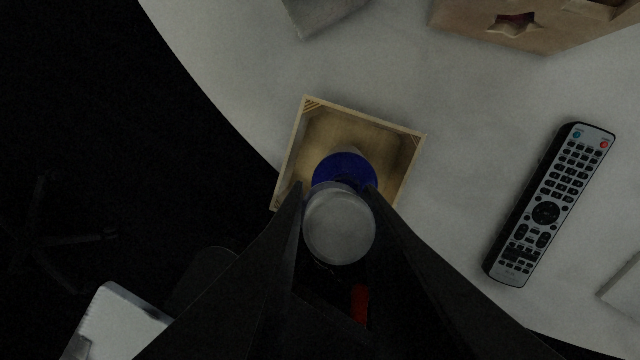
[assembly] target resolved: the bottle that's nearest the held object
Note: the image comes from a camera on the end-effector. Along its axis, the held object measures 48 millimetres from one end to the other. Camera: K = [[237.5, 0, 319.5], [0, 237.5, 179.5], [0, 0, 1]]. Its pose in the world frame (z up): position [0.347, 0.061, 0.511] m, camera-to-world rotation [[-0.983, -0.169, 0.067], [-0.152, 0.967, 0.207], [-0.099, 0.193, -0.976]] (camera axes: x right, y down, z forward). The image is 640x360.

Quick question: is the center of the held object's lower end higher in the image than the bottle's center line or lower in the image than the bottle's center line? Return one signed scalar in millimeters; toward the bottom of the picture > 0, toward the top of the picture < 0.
-0.9
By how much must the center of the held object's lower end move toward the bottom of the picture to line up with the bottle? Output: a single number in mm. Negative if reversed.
0.9
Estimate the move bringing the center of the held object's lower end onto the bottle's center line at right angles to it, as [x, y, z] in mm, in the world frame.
[-7.2, -0.2, 0.0]
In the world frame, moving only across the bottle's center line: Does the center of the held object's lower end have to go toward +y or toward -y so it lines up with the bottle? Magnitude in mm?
0.2 mm -y
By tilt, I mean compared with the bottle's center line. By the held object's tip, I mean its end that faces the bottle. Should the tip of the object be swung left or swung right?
It should be swung right.
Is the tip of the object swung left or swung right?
It's swung left.
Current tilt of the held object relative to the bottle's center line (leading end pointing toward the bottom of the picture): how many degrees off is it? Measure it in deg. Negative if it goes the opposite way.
11.5
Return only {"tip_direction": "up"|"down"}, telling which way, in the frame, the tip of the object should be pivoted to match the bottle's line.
{"tip_direction": "up"}
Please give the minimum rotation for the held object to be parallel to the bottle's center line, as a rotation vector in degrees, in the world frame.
[-13, 6, 0]
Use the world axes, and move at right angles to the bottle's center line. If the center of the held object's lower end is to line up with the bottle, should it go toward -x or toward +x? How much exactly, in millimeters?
7.2 mm -x
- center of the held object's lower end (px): (329, 210)
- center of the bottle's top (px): (344, 193)
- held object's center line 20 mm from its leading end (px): (333, 216)
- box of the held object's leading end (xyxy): [301, 181, 358, 239]
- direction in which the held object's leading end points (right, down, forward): [-0.03, 0.01, 1.00]
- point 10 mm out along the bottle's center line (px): (344, 197)
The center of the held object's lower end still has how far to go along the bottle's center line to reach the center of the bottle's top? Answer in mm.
Unclear when looking along the axis: probably 26 to 42 mm. A side view would settle it.
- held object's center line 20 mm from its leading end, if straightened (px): (326, 225)
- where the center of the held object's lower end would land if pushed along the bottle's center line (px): (333, 192)
